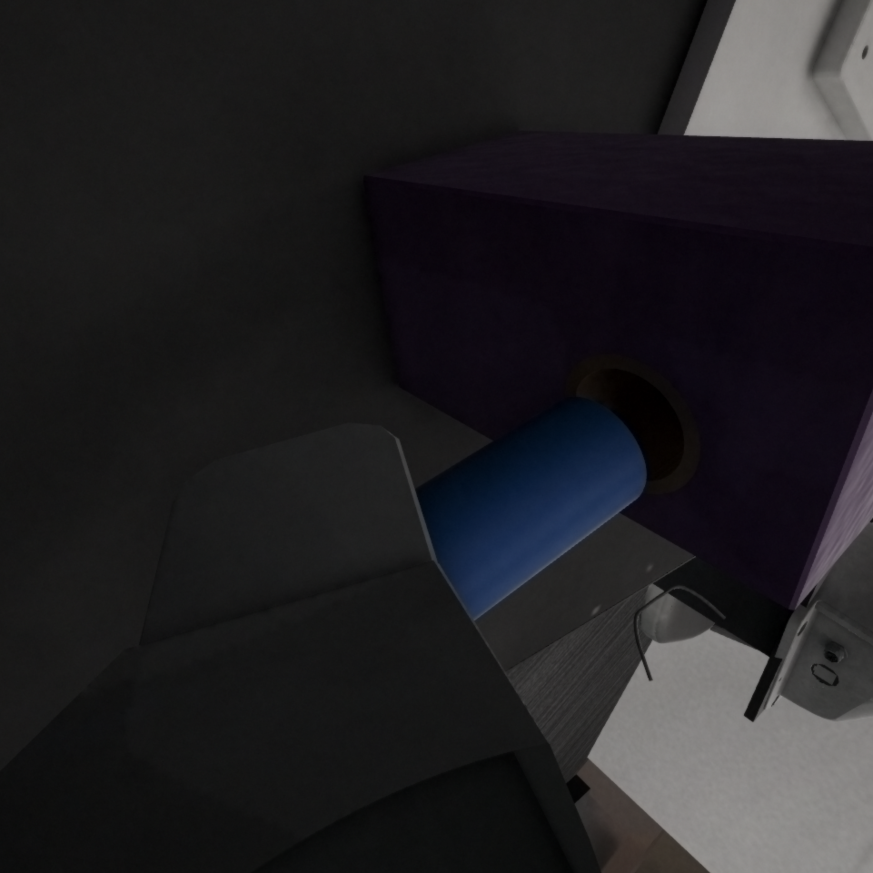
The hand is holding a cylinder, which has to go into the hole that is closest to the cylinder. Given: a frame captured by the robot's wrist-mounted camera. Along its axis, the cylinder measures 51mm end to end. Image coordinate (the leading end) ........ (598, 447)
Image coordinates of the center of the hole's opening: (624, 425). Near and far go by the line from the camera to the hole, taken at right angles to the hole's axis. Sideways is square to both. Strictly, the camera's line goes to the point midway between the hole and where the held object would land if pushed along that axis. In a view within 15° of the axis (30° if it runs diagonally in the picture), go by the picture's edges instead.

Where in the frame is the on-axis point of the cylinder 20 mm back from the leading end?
(475, 531)

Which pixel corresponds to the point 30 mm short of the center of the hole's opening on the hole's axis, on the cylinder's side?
(458, 541)

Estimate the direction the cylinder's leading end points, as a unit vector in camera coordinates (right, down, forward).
[0.81, -0.46, 0.36]

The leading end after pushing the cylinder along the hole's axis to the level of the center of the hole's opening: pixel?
(638, 419)

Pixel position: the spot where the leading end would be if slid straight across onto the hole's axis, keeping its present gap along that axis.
(585, 452)

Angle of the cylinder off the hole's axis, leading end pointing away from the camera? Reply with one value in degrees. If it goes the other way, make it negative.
-5

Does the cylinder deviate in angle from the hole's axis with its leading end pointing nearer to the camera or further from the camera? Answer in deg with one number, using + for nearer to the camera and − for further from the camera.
5

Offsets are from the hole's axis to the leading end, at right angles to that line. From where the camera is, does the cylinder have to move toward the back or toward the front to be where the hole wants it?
back

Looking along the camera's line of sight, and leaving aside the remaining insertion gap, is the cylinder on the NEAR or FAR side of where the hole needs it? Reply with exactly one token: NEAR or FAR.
NEAR
